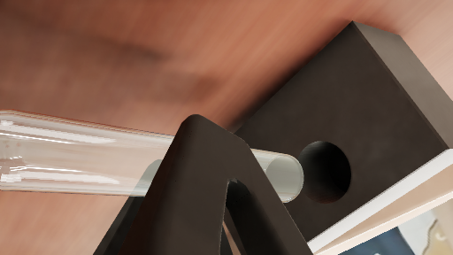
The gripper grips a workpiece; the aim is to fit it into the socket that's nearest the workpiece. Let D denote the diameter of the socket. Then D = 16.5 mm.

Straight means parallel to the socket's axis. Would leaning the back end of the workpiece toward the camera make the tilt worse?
Yes
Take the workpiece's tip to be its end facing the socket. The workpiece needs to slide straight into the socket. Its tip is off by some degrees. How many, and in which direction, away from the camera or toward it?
2.4 degrees, away from the camera.
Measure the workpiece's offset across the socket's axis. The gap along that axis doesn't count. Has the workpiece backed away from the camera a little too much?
Yes
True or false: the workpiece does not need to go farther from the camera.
True
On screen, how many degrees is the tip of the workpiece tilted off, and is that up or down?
9.0°, down
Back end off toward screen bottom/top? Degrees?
Toward screen top, 9.0°
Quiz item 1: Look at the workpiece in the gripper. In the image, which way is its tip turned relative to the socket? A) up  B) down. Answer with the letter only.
B
